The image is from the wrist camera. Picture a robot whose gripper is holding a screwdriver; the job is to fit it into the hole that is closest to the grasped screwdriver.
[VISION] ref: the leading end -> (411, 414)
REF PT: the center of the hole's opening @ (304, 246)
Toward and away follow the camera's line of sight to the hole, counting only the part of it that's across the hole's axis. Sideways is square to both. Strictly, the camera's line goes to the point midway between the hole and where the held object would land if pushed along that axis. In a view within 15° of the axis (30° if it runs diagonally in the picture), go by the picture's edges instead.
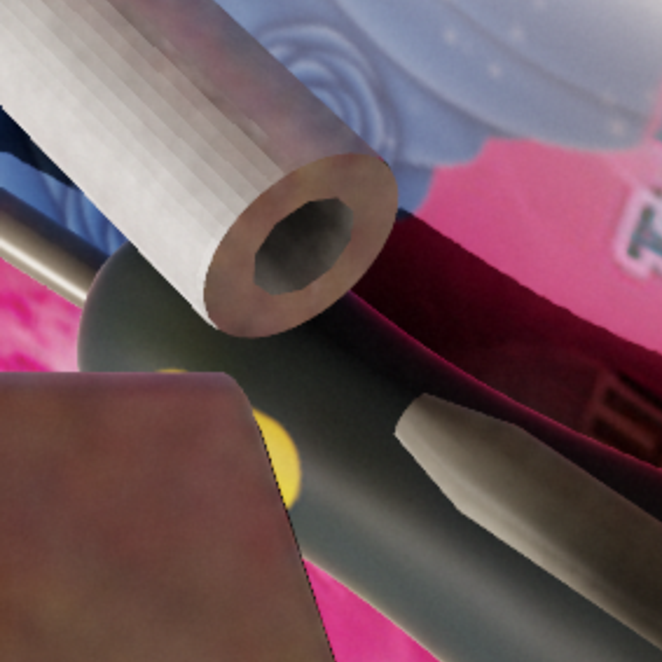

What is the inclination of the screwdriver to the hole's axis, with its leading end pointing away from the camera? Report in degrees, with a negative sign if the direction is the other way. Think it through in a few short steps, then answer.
If it were straight, the screwdriver would be seen about 61° from end-on
It's seen about 73° from end-on
Its back end leans 73 - 61 = 12° away from the camera, so its leading end points toward the camera
Answer: -12
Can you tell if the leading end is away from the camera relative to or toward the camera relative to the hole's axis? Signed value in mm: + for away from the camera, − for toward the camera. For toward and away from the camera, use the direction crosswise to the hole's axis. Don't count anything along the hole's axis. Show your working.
Leading end at (411, 414), hole at (304, 246)
Gap along the axis ≈ 23.0 mm
Pushed straight in, it lands at (193, 195)
Its miss has a component of 112.1 px toward the camera
Scale that way ≈ 8.61 px/mm
Offset = 112.1 / 8.61 = 13.0 mm
Answer: -13.0
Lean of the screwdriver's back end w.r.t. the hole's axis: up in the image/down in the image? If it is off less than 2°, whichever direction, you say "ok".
up
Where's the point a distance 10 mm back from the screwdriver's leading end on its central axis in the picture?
(542, 505)
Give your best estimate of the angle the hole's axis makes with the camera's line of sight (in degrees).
56°
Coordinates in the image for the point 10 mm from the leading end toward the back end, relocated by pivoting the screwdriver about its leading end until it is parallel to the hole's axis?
(515, 519)
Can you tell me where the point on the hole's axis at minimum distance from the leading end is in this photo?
(509, 449)
